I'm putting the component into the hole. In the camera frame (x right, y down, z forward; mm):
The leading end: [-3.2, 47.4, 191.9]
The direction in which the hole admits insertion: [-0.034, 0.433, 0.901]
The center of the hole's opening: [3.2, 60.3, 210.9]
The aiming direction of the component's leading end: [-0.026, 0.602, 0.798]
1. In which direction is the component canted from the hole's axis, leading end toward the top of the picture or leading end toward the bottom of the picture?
Down
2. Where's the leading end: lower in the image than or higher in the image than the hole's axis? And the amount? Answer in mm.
3.3 mm higher
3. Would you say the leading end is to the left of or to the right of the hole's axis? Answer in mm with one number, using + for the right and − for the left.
-7.2
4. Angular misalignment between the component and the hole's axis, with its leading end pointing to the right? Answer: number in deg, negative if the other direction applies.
0
